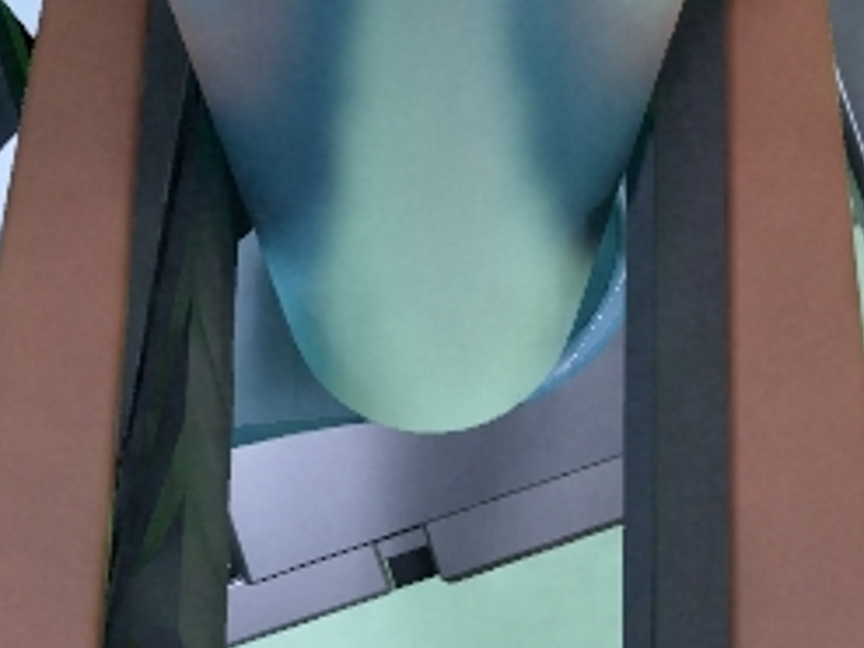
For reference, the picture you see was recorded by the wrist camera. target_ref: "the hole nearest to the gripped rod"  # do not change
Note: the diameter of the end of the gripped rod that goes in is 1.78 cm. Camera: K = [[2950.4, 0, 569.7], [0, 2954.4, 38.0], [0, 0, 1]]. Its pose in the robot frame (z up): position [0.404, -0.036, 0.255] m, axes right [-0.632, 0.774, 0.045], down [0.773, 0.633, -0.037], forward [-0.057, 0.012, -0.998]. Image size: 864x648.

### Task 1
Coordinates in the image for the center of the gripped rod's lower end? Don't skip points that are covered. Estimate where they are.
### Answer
(431, 291)

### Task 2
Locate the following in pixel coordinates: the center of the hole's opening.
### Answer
(463, 229)

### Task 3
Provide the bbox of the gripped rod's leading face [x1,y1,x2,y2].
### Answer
[287, 150, 576, 435]

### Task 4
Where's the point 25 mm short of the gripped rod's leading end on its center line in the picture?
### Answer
(430, 200)

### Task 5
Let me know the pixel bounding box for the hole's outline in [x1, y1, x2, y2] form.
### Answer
[309, 75, 617, 384]

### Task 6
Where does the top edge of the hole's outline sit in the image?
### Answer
(464, 74)

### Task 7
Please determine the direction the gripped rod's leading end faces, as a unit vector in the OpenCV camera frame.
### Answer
[-0.04, 0.27, 0.96]

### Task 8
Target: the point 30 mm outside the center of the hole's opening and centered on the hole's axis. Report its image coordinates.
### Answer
(469, 245)

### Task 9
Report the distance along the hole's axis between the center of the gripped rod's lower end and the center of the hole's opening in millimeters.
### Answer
Unclear from nearly end-on: about 1 to 21 mm. A look from the side would help.

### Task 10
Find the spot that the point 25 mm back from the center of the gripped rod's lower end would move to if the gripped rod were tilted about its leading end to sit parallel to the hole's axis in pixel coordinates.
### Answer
(431, 314)

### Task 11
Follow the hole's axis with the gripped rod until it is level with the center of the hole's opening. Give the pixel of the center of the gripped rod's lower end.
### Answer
(432, 286)

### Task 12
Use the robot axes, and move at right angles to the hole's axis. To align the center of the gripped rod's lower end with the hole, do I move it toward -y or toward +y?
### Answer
-y

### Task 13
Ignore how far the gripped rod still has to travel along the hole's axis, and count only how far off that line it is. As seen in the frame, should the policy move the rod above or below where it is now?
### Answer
Above

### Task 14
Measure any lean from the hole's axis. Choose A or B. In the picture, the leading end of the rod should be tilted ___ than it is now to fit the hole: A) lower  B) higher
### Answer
B

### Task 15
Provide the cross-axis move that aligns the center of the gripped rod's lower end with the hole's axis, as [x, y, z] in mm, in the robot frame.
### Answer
[-4.0, -0.7, 0.0]

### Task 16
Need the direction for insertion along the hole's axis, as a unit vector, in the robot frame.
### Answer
[0.00, 0.00, -1.00]

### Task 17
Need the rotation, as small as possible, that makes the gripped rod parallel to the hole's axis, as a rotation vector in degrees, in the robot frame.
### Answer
[-9, 11, 0]

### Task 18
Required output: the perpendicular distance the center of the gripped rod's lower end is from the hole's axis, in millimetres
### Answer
4.1
